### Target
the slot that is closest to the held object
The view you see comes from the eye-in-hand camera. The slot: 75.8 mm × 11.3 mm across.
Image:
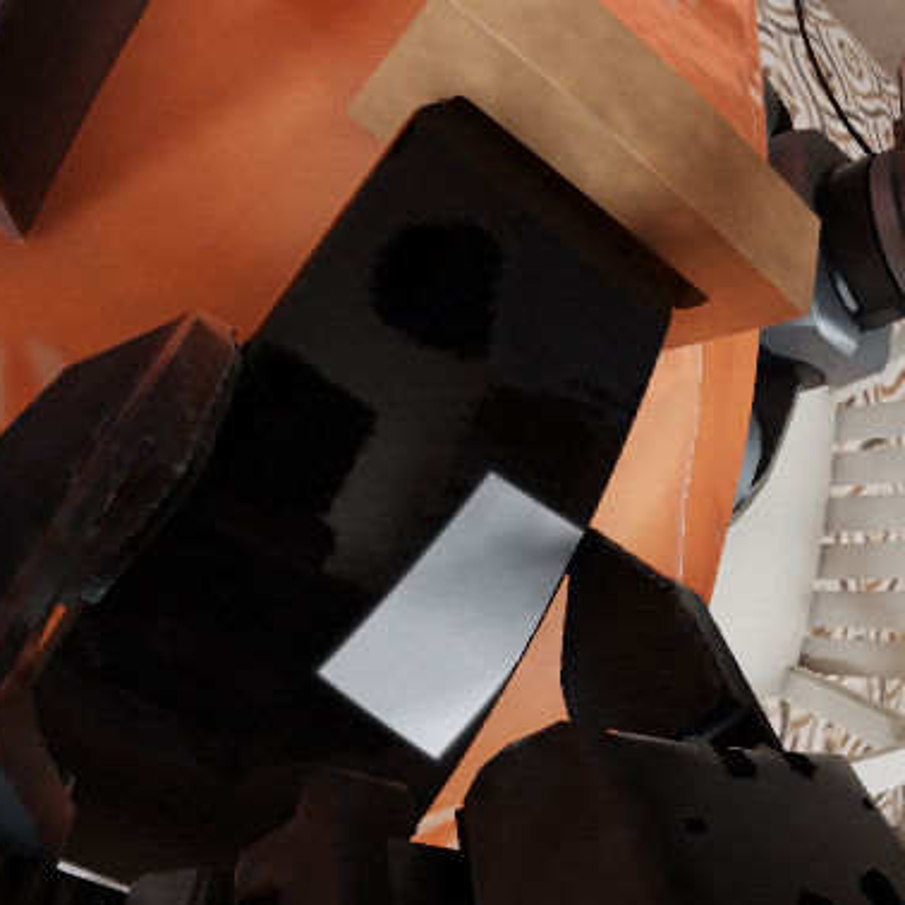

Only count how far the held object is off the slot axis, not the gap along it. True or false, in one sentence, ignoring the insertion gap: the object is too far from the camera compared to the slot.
False, it is not too far from the camera.

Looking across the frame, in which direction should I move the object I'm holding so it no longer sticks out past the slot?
To the right.

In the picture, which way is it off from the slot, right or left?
left

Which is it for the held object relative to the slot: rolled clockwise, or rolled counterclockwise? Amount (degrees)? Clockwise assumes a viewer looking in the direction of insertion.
1° clockwise

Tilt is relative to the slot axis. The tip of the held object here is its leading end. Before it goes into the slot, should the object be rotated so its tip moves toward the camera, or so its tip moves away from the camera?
It should be rotated so its tip moves away from the camera.

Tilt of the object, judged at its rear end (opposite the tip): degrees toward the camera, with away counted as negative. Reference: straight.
-2°

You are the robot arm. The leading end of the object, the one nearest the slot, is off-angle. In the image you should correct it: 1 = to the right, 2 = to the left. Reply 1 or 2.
2

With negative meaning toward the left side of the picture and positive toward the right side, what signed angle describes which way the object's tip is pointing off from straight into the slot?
+2°
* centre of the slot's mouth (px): (583, 214)
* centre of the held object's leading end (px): (560, 203)
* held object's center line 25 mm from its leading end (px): (511, 301)
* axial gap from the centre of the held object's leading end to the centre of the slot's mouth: 1.2 mm
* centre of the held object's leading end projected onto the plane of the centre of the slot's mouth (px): (562, 199)
